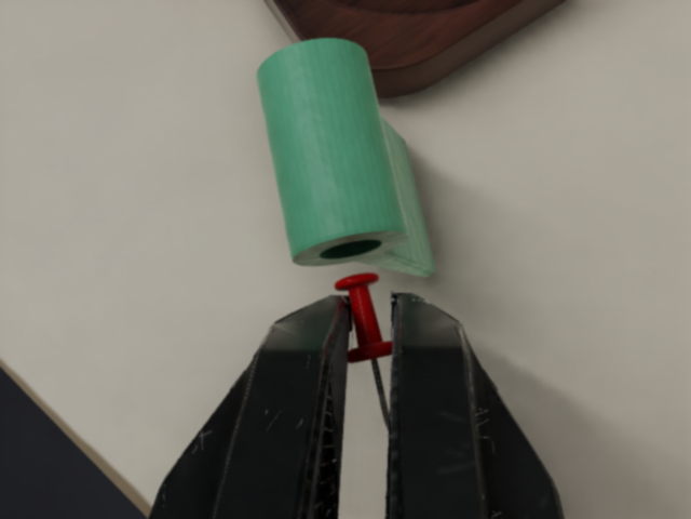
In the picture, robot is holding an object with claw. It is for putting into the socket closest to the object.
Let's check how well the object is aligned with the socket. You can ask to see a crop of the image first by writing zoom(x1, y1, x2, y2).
zoom(200, 200, 500, 500)
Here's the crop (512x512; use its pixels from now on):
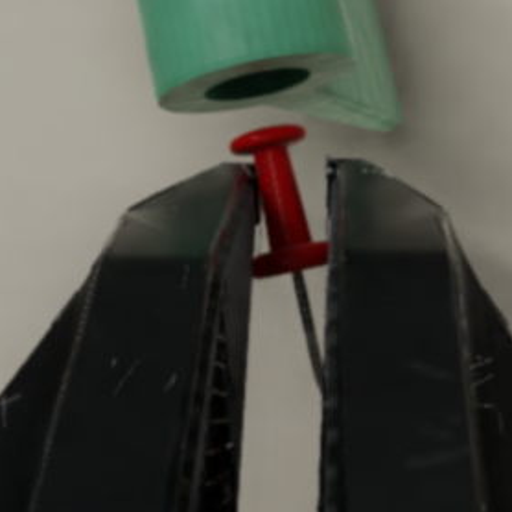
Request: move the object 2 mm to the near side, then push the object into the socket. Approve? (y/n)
No. Tilt the object's back end 4° to the near side, pivoting on its leading end. Then make that move, and push it straight in.
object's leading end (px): (265, 128)
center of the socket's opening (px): (257, 85)
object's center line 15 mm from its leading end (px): (302, 296)
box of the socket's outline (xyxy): [203, 68, 310, 100]
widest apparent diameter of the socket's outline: 109 px
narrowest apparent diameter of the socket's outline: 24 px
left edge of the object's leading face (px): (226, 136)
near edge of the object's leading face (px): (264, 123)
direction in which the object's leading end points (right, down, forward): [-0.21, -0.97, 0.15]
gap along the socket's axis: 3 mm
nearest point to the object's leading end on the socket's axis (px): (265, 123)
